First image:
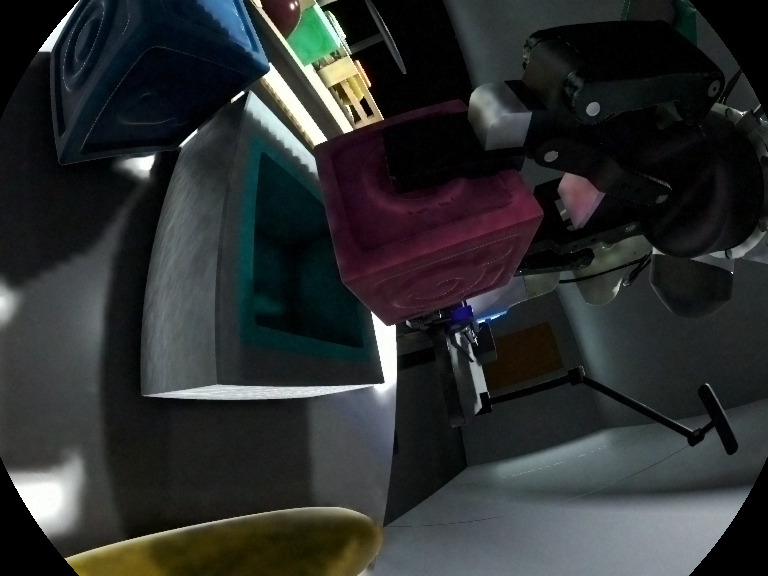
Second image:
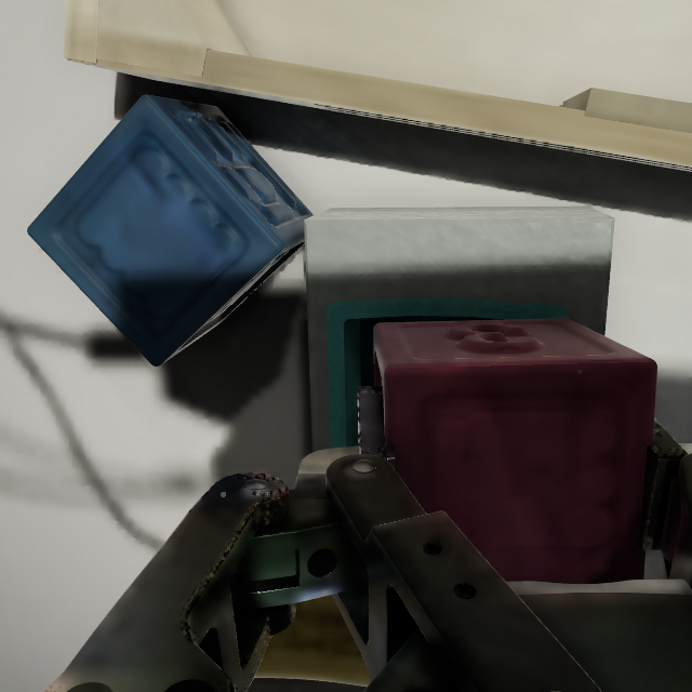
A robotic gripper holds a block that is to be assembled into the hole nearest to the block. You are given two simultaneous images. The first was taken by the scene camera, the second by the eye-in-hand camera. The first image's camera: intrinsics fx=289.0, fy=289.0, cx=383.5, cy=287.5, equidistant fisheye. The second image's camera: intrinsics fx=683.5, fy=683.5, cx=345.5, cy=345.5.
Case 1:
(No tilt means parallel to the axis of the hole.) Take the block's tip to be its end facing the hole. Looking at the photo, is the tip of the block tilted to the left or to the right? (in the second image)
To the left.
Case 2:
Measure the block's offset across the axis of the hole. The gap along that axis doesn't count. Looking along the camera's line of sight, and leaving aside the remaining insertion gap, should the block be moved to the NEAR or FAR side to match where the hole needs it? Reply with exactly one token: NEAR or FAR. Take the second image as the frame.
FAR
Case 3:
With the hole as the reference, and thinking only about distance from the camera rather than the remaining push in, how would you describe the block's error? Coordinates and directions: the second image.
Closer to the camera than the target
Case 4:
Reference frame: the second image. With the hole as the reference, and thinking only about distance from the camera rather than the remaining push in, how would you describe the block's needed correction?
Further from the camera
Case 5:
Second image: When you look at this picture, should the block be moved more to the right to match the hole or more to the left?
left
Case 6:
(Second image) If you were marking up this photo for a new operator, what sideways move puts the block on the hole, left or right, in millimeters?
Left, 8.2 mm
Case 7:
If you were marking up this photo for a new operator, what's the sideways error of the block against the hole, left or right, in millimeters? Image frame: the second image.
Right, 8.2 mm
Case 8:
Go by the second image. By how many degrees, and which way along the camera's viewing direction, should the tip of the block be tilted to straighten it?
5.0° toward the camera
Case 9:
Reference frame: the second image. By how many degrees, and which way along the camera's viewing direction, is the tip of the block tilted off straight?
5.0° away from the camera
